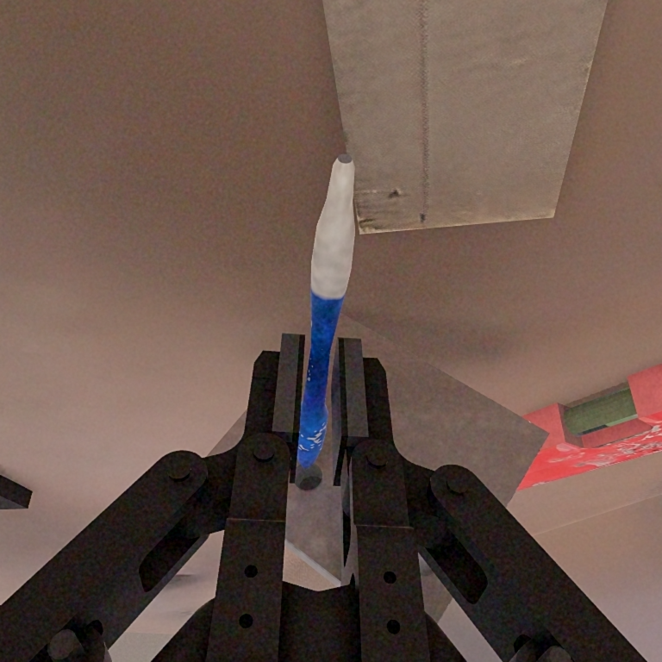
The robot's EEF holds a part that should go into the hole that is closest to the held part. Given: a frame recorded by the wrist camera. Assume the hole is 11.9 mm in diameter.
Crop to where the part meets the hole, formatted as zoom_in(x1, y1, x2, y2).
zoom_in(250, 430, 350, 530)
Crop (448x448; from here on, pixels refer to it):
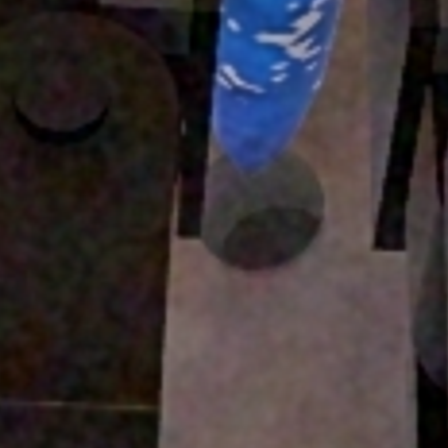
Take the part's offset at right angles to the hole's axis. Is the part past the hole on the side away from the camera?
Yes
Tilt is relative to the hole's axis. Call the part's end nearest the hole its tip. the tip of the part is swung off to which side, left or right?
left
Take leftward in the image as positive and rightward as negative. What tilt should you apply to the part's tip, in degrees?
-10°
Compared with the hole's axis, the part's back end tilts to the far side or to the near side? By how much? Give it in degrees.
1 degree to the far side
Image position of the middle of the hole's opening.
(258, 205)
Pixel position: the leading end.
(248, 169)
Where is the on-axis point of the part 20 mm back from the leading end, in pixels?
(261, 72)
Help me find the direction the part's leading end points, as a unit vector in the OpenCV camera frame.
[-0.09, 0.59, 0.81]
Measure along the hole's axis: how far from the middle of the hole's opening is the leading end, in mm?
7.7 mm
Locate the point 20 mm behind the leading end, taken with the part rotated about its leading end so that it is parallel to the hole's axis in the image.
(222, 90)
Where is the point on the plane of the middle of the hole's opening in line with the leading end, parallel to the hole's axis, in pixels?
(257, 197)
